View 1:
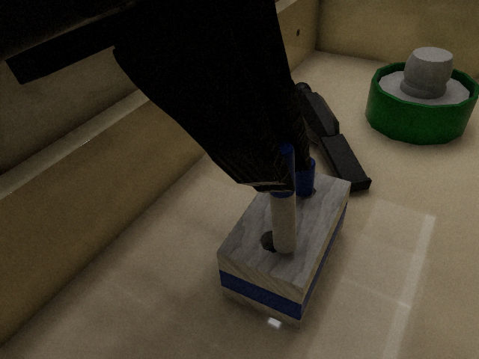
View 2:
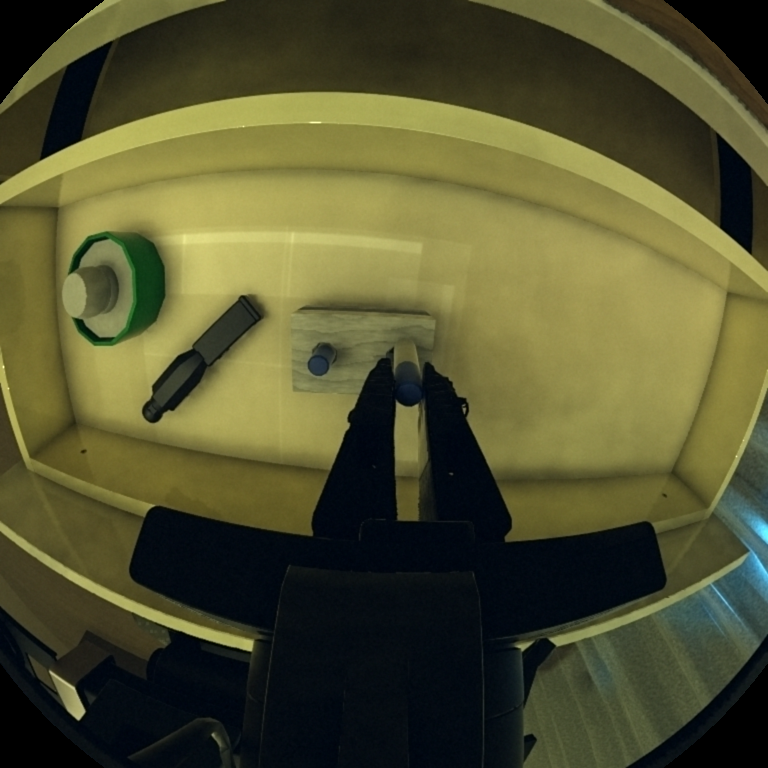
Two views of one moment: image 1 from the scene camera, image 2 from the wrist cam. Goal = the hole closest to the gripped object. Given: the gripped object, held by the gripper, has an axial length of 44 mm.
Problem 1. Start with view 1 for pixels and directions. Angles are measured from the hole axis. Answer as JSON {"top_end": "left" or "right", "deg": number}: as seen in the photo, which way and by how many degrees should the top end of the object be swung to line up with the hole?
{"top_end": "right", "deg": 4}
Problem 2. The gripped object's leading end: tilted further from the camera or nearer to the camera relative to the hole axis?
Nearer
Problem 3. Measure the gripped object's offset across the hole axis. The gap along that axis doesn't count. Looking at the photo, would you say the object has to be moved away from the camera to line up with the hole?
Yes
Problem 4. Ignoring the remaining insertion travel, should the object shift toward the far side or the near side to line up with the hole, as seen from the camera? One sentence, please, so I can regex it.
It should shift toward the far side.
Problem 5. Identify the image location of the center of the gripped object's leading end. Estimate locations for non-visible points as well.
[285, 245]
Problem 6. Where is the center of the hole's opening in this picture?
[274, 240]
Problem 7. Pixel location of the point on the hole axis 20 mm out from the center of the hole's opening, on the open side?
[274, 205]
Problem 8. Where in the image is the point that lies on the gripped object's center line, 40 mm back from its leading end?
[280, 157]
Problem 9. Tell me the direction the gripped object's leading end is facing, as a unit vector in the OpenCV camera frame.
[0.11, 0.80, 0.59]
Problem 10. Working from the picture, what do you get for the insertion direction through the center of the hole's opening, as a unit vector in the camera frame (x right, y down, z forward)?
[0.05, 0.75, 0.66]
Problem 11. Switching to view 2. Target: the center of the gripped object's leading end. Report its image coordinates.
[404, 347]
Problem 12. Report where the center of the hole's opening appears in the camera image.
[398, 358]
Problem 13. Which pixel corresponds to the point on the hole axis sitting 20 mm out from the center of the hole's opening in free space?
[401, 372]
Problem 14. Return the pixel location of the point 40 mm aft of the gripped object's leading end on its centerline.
[408, 389]
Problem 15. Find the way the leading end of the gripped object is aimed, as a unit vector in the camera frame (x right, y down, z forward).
[0.03, -0.43, 0.90]
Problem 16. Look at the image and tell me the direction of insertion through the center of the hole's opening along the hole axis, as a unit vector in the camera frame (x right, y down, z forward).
[-0.02, -0.34, 0.94]
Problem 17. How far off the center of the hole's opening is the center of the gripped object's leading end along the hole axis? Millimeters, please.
2.9 mm
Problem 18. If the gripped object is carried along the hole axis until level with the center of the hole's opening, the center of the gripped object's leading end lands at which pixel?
[404, 346]
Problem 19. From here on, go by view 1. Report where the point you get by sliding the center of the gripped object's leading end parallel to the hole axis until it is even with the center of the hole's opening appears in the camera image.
[284, 249]
